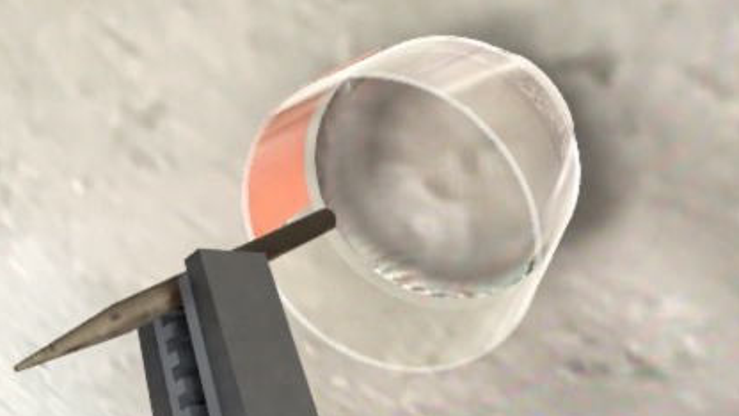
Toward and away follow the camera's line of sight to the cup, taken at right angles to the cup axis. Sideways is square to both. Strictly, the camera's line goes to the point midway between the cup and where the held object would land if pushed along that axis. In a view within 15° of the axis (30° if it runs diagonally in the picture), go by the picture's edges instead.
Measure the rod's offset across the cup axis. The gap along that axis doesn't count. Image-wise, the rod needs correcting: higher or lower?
Lower
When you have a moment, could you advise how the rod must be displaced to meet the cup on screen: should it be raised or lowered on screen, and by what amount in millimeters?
Lowered, 7.8 mm
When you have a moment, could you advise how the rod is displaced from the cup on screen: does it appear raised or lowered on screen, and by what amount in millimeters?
Raised, 7.8 mm
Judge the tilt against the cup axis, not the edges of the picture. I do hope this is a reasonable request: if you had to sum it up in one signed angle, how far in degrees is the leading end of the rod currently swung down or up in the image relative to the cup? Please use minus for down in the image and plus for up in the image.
-8°
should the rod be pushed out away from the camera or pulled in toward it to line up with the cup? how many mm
pulled in toward the camera, 5.7 mm
